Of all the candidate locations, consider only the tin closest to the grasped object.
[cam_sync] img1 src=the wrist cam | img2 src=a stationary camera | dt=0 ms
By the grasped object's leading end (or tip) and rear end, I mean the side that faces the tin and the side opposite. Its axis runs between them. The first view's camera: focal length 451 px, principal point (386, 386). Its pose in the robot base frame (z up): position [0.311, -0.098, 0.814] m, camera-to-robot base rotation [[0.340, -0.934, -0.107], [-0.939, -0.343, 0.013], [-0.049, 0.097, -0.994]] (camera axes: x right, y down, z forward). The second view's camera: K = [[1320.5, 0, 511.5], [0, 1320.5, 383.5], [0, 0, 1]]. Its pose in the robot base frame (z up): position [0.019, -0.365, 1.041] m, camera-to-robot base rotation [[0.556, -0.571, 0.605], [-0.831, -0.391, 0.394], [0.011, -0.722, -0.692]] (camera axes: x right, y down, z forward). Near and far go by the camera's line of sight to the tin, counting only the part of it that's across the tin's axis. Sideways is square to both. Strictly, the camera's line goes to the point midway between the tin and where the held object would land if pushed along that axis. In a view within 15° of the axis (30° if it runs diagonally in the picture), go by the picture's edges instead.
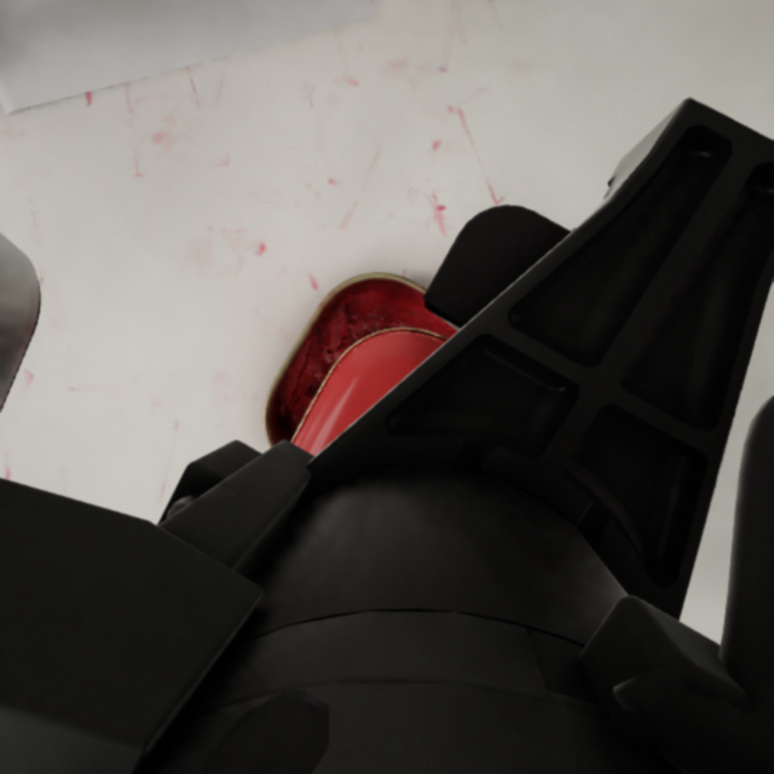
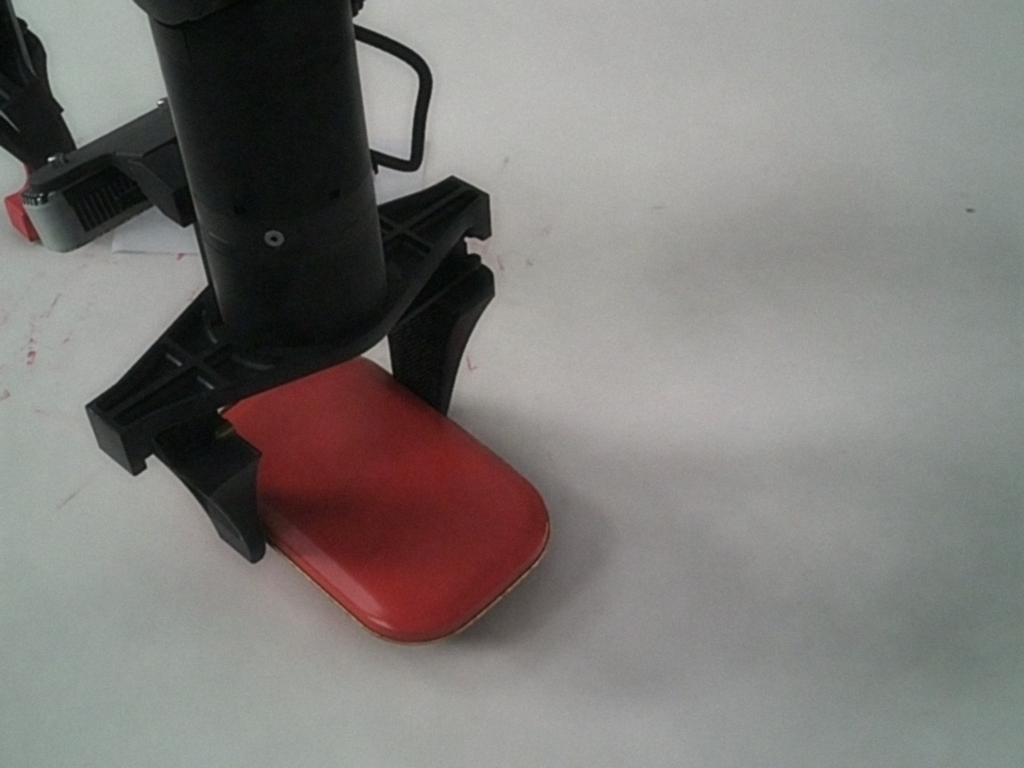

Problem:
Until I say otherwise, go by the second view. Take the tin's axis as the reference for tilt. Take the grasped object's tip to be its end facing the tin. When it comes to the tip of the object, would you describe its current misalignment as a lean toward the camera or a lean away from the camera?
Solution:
Away
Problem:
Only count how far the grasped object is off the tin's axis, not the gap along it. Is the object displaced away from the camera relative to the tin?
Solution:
No
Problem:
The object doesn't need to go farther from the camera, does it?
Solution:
Yes, it does.
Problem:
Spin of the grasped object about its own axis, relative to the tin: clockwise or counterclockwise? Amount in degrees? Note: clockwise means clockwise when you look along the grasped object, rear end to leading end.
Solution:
2° counterclockwise
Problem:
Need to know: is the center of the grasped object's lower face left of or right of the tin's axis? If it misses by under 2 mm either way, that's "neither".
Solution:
neither
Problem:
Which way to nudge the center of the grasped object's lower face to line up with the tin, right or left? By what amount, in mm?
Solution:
2 mm left
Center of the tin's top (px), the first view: (453, 444)
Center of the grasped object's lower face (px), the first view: (483, 507)
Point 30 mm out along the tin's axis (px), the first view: (463, 467)
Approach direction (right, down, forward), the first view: [0.05, -0.10, 0.99]
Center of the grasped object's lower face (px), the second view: (373, 492)
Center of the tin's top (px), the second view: (366, 462)
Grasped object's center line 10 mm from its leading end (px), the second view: (371, 476)
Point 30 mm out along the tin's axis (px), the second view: (361, 408)
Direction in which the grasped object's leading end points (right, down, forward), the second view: [-0.02, 0.66, 0.75]
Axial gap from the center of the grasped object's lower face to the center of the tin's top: 7 mm
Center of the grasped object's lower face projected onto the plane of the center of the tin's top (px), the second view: (374, 504)
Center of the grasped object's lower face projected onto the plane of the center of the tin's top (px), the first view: (480, 500)
